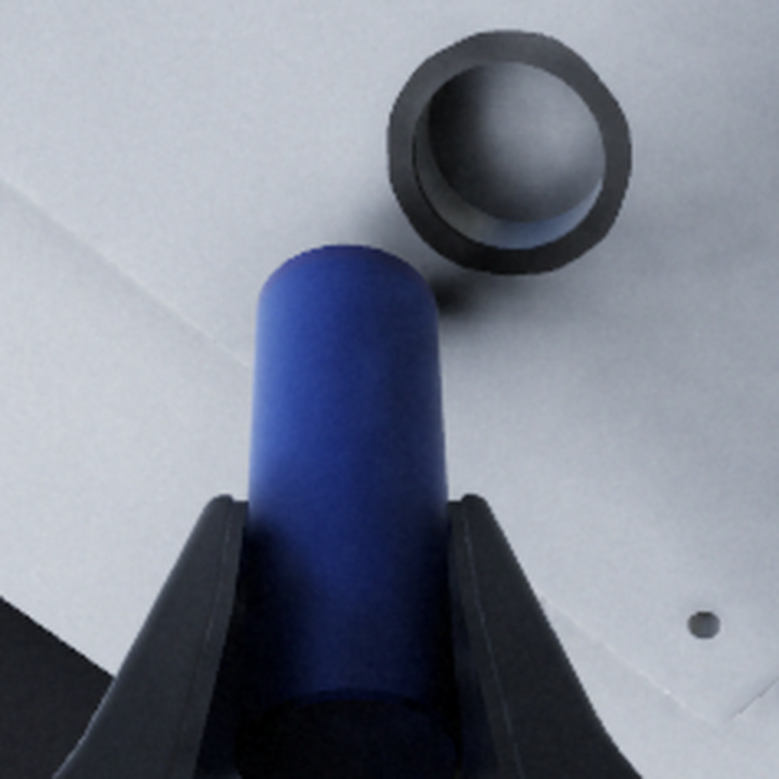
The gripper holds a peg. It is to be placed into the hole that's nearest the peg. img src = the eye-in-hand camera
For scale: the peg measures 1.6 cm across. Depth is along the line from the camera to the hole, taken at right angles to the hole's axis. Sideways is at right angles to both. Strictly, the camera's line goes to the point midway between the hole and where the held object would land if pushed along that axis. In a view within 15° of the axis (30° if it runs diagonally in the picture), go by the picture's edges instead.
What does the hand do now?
Tilt the peg's tail end 18° to the left and 10° toward the viewer, pivoting on its leading end. Move the peg 6.5 mm to the right and 16.9 mm toward the viewer. Then push it straight in.

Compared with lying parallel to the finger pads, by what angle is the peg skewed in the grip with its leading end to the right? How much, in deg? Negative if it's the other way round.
0
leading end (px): (347, 313)
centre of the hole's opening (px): (508, 160)
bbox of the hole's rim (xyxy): [412, 61, 605, 252]
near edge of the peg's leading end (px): (384, 247)
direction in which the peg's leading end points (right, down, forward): [-0.07, -0.75, 0.66]
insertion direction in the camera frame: [0.13, -0.52, 0.84]
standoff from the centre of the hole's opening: 7.6 mm
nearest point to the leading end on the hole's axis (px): (495, 188)
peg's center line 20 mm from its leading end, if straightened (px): (292, 412)
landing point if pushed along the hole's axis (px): (364, 281)
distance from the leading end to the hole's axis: 18.1 mm
